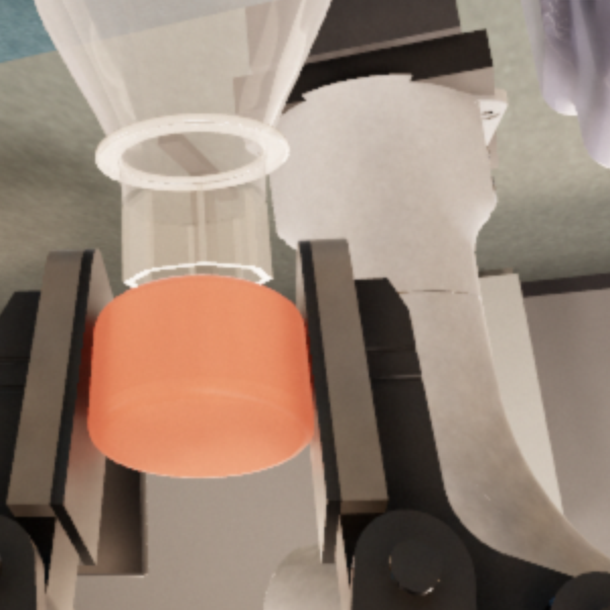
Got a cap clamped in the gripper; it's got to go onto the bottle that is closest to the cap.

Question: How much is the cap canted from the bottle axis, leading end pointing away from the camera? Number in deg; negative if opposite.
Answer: +19
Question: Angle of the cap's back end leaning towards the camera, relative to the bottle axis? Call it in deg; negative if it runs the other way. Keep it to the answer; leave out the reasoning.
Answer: +19
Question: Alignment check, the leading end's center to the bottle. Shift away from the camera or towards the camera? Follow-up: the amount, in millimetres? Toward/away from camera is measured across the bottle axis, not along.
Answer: Away, 15.0 mm
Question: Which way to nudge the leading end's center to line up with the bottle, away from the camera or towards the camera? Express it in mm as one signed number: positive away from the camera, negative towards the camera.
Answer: +15.0
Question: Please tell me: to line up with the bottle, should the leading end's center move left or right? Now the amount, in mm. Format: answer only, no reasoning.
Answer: Right, 0.2 mm
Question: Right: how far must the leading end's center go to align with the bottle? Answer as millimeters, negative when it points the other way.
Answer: +0.2
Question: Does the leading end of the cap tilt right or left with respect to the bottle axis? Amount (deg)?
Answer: Right, 1 deg
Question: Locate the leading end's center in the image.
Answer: (199, 325)
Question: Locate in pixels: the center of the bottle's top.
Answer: (198, 280)
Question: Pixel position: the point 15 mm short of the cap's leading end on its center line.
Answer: (201, 429)
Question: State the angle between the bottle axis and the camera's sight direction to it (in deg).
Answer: 77 deg
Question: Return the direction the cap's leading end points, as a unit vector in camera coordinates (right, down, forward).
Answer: [0.00, -0.76, 0.65]
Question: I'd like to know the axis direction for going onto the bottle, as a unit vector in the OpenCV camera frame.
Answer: [-0.04, -0.93, 0.37]
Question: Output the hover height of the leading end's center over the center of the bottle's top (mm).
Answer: 9.9 mm
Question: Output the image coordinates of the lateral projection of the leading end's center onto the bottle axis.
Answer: (201, 342)
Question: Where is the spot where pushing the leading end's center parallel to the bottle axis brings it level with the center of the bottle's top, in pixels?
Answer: (195, 257)
